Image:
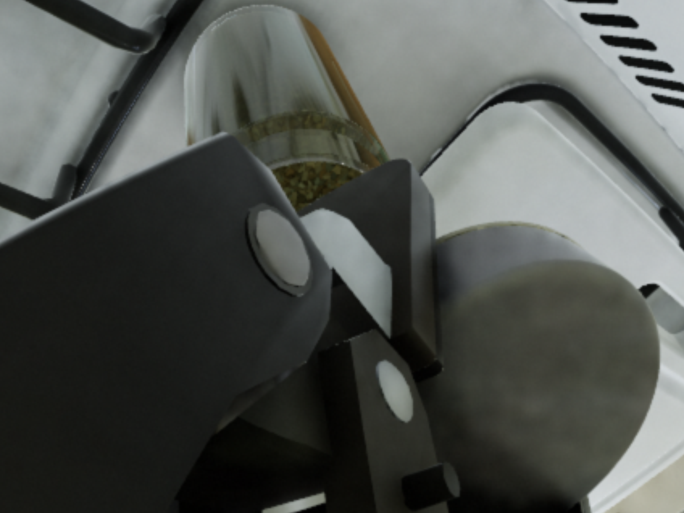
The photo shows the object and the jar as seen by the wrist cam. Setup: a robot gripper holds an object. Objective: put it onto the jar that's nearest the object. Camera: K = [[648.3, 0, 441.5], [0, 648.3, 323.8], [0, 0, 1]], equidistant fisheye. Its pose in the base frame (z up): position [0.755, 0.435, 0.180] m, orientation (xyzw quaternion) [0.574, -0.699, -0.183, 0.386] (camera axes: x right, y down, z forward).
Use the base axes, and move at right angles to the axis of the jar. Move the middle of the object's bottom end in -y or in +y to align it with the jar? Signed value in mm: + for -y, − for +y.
-18.1
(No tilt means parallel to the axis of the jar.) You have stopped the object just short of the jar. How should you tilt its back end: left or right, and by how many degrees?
Left, 8°
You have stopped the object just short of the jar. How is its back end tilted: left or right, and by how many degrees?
Right, 8°
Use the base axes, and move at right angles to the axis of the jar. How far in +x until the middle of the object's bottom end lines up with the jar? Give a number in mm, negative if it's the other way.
-7.2
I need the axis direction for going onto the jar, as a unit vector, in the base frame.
[0.00, 0.00, -1.00]
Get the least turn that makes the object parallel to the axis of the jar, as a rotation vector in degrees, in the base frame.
[-6, -16, 0]
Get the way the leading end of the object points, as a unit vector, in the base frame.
[-0.27, 0.10, -0.96]
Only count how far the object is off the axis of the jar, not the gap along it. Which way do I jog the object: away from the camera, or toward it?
away
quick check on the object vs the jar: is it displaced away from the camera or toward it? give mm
toward the camera, 4.4 mm
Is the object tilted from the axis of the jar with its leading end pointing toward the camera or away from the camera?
Away
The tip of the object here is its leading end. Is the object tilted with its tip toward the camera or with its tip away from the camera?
It's tilted 15° with its tip away from the camera.
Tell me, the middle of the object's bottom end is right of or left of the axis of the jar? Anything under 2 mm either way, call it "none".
Right
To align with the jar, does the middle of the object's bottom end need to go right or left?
Left
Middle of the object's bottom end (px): (479, 372)
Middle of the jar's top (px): (305, 244)
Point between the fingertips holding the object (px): (441, 312)
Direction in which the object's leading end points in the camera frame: [-0.40, -0.46, 0.79]
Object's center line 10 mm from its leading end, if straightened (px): (506, 427)
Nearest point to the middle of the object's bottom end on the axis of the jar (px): (364, 436)
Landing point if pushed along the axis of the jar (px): (390, 191)
